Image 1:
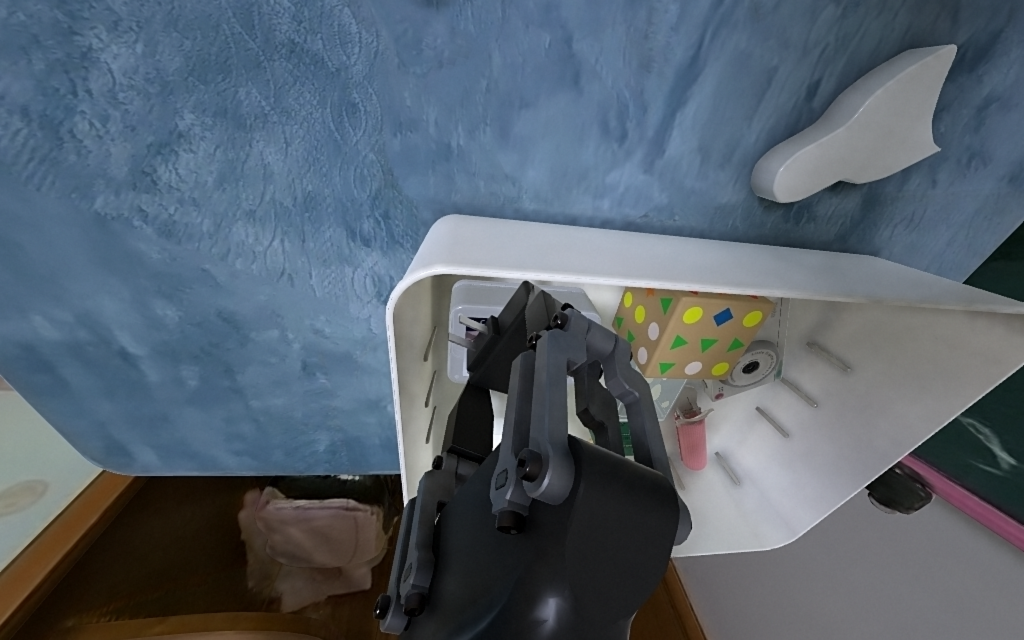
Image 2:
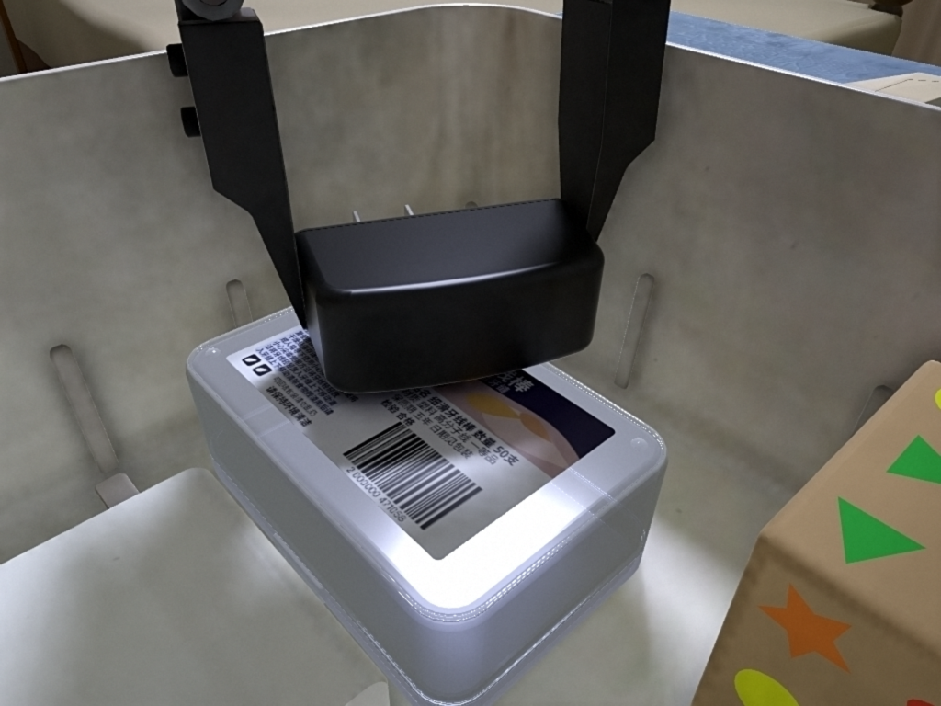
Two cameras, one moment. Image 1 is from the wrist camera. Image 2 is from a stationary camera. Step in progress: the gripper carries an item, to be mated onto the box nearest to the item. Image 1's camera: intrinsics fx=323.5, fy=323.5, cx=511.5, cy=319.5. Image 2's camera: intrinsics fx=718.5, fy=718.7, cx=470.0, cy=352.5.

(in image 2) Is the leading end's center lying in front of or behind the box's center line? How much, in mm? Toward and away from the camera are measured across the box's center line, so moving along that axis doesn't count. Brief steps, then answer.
Image 2: leading end at (453, 339), box at (410, 394)
Image 1: leading end at (517, 330), box at (522, 350)
Let g be the gap along the axis, d the offset away from image 2's camera, and s the offset to the right in image 2
s ≈ 9.1 mm
In image 2 it looks 11.5 mm out along the axis: 0.76 g + 0.65 d - 0.03 s = 11.5
In image 1 it looks -12.2 mm out along the axis: 0.64 g - 0.64 d - 0.41 s = -12.2
Solving: g = 2.2 mm, d = 15.5 mm
Final answer: behind, 15.5 mm

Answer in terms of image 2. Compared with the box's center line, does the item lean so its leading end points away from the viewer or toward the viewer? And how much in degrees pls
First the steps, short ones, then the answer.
If it were straight, the item would be seen about 54° from end-on
It's seen about 53° from end-on
Its rear end leans 54 - 53 = 1° toward the viewer, so its leading end points away from the viewer
Final answer: away, 1°
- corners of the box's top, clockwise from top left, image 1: (449, 305), (605, 314), (580, 387), (446, 384)
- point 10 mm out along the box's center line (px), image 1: (525, 361)
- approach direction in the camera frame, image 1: [-0.11, -0.55, 0.83]
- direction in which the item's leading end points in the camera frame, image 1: [-0.12, -0.56, 0.82]
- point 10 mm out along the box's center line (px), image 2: (409, 354)
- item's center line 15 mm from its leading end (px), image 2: (453, 280)
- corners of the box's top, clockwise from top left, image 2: (170, 351), (392, 260), (687, 444), (445, 640)
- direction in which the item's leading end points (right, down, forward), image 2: [-0.02, 0.79, 0.61]
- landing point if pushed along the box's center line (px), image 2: (453, 347)
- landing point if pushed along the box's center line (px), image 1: (516, 328)

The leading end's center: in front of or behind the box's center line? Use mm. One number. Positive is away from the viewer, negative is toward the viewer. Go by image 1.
-17.9

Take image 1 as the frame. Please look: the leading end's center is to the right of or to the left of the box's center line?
left

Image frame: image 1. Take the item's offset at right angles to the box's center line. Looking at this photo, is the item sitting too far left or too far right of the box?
It's sitting too far left.
